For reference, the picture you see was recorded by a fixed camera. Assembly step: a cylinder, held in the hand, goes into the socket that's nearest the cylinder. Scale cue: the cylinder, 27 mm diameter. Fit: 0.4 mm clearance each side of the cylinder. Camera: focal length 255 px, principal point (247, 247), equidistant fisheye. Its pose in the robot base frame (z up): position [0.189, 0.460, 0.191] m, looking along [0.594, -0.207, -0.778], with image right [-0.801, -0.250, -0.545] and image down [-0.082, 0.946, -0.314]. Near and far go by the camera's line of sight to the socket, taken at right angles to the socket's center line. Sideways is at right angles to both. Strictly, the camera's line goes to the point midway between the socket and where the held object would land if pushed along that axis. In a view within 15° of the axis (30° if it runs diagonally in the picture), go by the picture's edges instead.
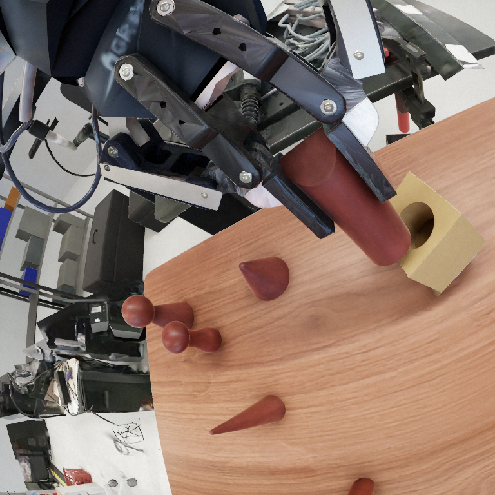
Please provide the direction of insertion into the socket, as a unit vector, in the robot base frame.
[-0.58, 0.00, -0.82]
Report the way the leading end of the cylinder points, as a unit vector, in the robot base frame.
[-0.38, 0.20, -0.90]
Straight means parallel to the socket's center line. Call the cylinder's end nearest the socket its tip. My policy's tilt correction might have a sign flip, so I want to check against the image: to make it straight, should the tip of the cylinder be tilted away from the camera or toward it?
The tip should be tilted toward the camera.
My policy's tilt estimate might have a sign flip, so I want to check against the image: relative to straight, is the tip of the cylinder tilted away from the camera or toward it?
The tip is tilted away from the camera.
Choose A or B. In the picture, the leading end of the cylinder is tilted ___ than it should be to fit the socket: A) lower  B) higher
A
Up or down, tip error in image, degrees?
Down 16.3°
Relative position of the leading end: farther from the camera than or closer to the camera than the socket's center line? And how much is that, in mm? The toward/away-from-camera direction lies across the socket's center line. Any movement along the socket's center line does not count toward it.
3.3 mm farther
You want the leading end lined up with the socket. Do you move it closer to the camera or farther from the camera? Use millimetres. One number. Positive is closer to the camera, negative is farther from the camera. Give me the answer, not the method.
3.3
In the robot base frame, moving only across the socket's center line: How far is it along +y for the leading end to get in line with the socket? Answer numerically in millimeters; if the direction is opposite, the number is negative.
-11.5
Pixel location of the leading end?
(389, 244)
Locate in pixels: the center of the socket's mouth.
(413, 225)
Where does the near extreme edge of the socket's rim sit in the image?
(430, 234)
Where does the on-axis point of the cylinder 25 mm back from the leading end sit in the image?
(367, 217)
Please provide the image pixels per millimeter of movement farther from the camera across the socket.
1.3
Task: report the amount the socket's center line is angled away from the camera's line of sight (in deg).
40.9
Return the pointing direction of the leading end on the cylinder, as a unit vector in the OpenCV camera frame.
[0.75, 0.51, 0.43]
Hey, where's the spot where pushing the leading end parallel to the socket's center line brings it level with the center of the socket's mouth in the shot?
(396, 247)
